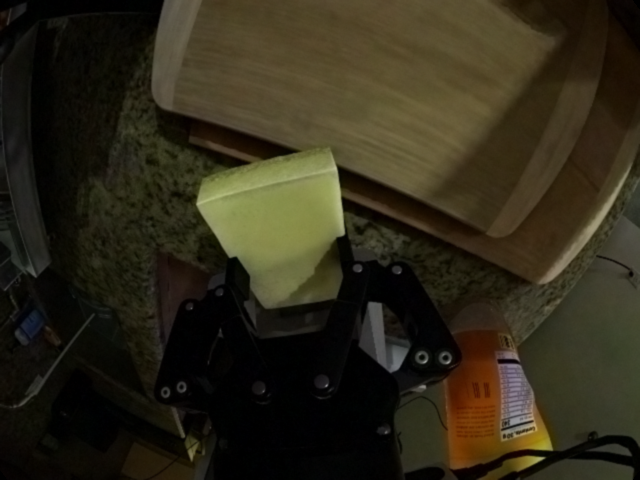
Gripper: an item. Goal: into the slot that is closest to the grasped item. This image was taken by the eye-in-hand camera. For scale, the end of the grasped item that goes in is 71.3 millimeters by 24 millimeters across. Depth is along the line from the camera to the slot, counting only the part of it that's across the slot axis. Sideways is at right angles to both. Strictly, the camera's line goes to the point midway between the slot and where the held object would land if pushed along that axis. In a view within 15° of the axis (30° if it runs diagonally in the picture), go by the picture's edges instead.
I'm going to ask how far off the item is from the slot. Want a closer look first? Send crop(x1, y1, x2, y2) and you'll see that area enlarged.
crop(0, 40, 360, 400)
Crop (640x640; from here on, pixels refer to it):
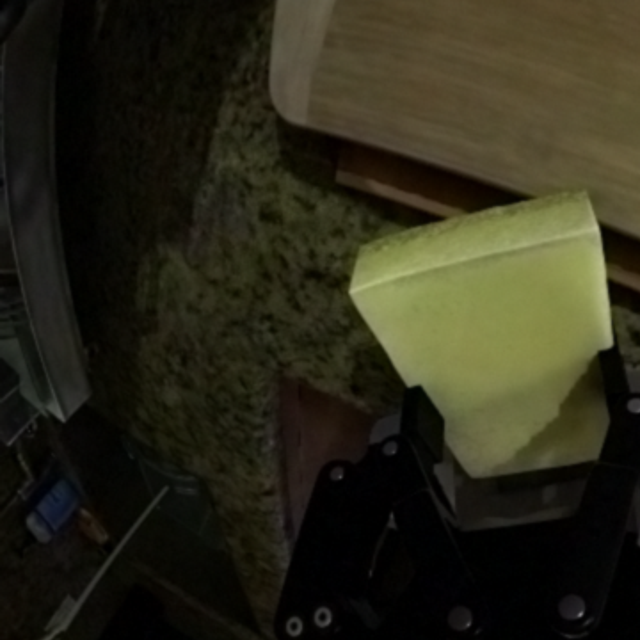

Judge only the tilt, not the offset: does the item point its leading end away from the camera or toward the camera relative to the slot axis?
away

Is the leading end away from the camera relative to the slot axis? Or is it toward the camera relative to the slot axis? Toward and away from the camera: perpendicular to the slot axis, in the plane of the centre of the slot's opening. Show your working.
Leading end at [547, 447], slot at [546, 459]
Gap along the axis ≈ 11.0 mm
Pushed straight in, it lands at [556, 453]
Its miss has a component of 6.2 px toward the camera
Scale that way ≈ 1.91 px/mm
Offset = 6.2 / 1.91 = 3.2 mm
Answer: toward

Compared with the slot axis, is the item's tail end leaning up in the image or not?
yes

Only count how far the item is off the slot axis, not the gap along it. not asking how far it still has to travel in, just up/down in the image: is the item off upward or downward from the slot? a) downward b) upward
b

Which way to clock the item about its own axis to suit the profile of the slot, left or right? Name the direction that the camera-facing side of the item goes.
left

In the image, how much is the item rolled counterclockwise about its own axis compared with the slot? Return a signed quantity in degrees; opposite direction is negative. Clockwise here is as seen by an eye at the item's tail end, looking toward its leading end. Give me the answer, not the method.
3

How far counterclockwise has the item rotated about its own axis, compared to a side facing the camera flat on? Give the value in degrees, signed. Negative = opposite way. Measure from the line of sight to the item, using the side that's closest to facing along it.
-13

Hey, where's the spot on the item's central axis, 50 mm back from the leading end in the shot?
[520, 380]

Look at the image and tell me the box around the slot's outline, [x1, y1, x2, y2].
[478, 415, 624, 499]

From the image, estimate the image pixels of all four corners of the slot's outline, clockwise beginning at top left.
[478, 450], [615, 415], [624, 468], [481, 499]

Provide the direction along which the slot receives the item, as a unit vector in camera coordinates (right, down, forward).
[0.37, 0.41, 0.83]

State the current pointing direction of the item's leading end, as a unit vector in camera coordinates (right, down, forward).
[0.16, 0.64, 0.76]
